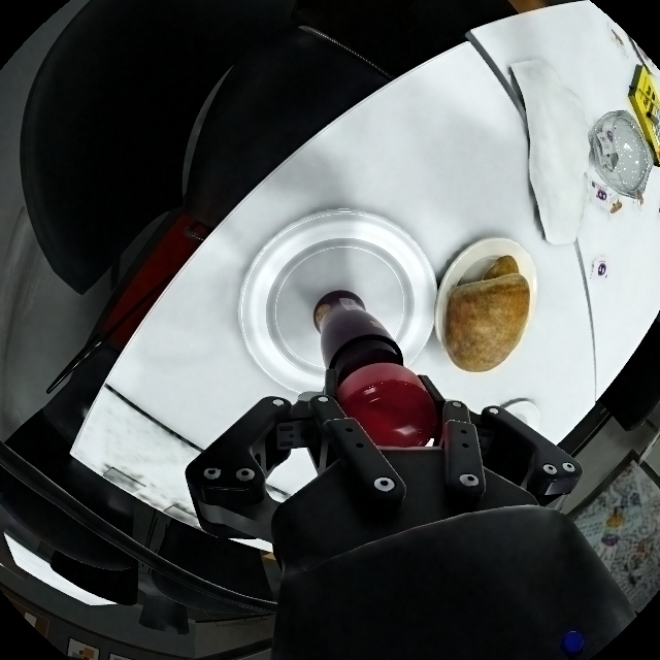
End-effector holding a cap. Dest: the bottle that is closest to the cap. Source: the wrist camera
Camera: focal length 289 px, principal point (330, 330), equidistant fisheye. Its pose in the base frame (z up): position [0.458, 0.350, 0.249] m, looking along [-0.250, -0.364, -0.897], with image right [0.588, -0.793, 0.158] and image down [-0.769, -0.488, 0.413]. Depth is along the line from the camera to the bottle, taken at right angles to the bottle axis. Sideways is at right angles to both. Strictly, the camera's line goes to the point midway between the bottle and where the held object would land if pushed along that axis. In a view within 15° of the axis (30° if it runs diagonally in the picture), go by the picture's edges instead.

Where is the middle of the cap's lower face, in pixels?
(380, 405)
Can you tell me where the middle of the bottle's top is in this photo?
(372, 379)
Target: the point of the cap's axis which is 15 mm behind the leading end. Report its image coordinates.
(384, 420)
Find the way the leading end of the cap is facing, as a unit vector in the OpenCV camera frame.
[0.02, -0.27, 0.96]
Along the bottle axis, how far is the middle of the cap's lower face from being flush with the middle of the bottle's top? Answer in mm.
24 mm
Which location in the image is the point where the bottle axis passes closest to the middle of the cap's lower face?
(384, 404)
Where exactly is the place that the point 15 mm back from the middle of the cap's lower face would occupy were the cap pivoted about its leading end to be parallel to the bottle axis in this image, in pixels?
(389, 424)
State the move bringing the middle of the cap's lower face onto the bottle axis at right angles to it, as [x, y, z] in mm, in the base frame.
[1.5, -1.5, 0.0]
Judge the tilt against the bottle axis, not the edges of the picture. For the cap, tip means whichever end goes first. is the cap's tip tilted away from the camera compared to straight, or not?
yes
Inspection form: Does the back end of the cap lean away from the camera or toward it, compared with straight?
The back end leans 12° toward the camera.
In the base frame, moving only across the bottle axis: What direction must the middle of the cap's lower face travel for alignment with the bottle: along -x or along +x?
+x
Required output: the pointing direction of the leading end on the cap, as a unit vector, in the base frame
[-0.02, -0.23, -0.97]
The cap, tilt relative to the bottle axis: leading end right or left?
right
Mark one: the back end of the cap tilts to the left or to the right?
left
